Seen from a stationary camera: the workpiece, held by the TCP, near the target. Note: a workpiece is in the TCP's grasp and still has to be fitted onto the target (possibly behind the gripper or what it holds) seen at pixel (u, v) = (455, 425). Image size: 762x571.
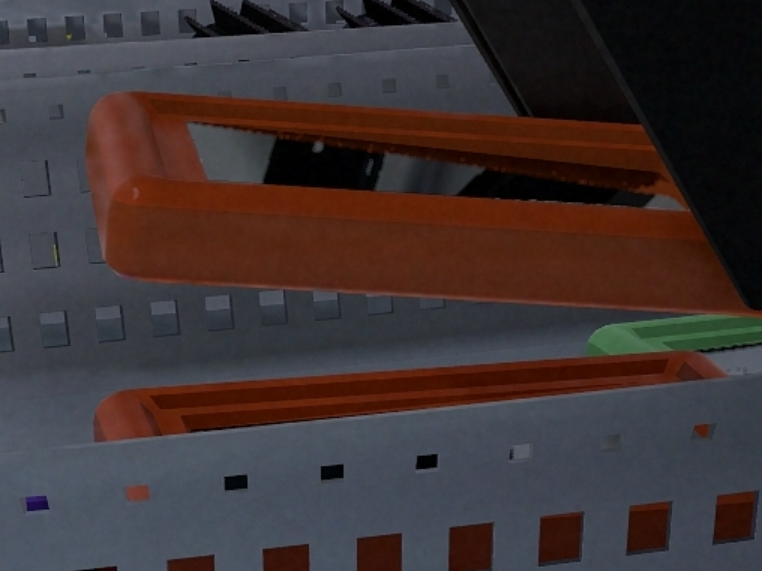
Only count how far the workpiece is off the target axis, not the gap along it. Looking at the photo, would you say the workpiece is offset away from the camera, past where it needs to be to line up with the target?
No

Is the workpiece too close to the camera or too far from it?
Too close

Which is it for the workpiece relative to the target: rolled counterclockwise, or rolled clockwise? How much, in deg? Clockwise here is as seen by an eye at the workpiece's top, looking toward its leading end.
Clockwise, 4°

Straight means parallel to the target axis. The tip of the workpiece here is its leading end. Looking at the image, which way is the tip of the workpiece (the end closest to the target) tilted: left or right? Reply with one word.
left

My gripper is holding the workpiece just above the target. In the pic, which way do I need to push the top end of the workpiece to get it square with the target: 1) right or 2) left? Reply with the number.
2

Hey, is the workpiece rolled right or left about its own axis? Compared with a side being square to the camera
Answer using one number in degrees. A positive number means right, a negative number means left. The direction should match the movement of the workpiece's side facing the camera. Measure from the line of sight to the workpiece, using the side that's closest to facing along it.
+10

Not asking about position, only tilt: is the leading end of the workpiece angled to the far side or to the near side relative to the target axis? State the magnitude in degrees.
Near side, 1°

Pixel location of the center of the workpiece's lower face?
x=441, y=242

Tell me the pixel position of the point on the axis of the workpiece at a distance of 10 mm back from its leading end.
x=448, y=177

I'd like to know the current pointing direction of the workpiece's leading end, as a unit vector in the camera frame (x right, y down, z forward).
[-0.09, 0.97, 0.22]

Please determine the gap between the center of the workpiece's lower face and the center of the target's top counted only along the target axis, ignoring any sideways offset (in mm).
29.7 mm

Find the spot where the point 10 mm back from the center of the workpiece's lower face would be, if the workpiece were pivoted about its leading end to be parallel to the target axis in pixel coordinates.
x=440, y=177

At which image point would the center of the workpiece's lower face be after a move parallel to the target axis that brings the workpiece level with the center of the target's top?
x=443, y=431

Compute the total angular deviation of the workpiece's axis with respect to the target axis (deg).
6°
